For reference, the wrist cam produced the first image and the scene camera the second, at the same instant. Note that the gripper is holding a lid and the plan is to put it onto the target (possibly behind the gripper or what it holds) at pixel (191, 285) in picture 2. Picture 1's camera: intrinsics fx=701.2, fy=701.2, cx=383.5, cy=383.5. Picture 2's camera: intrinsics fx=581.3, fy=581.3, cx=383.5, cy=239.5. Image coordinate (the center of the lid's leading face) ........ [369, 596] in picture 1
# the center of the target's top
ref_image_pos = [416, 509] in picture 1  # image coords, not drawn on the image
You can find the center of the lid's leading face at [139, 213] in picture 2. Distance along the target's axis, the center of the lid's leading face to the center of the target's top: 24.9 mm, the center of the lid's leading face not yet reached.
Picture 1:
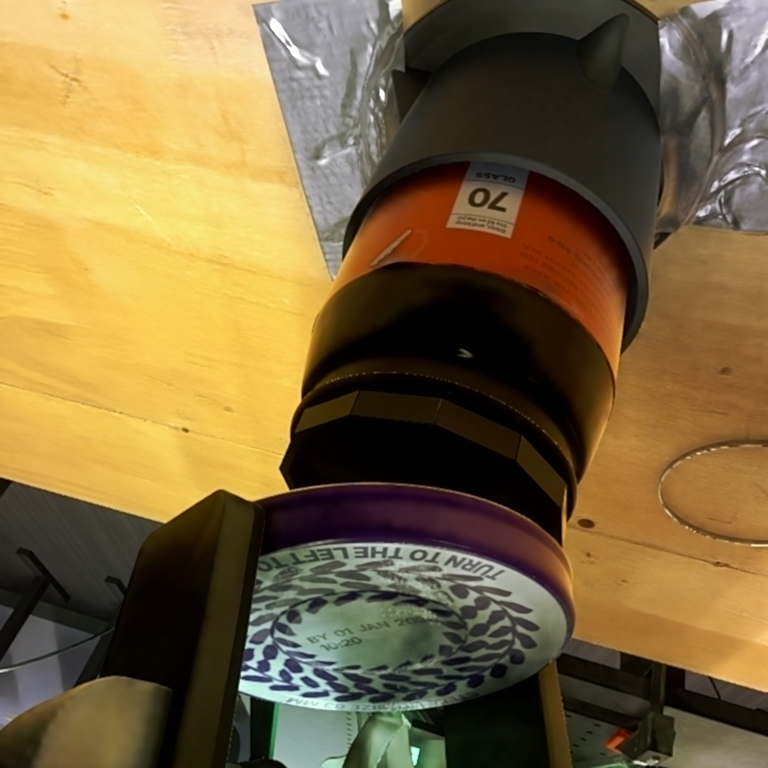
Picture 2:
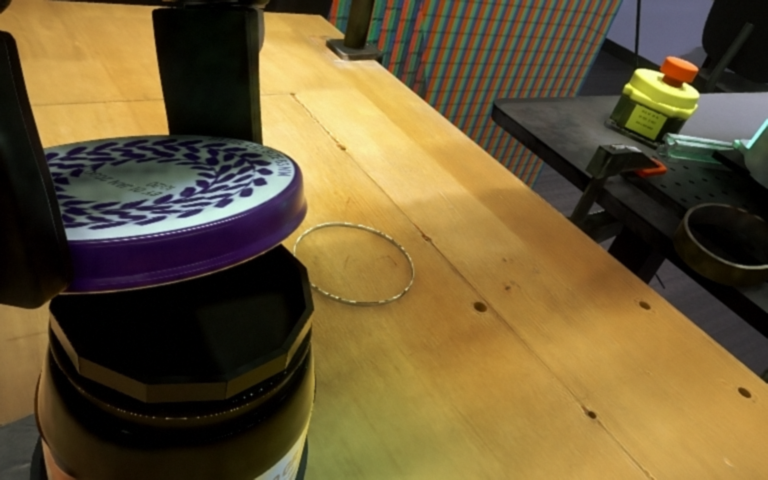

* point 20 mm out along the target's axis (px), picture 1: [388, 601]
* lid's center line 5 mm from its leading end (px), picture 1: [369, 624]
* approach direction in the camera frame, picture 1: [0.28, -0.74, 0.61]
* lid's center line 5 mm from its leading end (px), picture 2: [136, 190]
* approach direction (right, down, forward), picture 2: [-0.23, 0.78, 0.58]
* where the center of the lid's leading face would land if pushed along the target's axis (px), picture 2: [141, 302]
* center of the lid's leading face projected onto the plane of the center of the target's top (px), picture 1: [408, 475]
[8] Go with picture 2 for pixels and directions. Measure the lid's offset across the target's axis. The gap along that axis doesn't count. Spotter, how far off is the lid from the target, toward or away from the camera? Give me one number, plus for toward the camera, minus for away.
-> +5 mm
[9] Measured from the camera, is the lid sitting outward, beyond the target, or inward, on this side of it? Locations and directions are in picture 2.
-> Inward
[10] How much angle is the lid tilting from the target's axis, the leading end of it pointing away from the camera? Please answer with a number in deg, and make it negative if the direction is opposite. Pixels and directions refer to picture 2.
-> -15.8
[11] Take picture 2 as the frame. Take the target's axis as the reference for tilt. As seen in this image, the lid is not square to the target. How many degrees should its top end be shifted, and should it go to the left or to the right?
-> 7.8 degrees, to the right
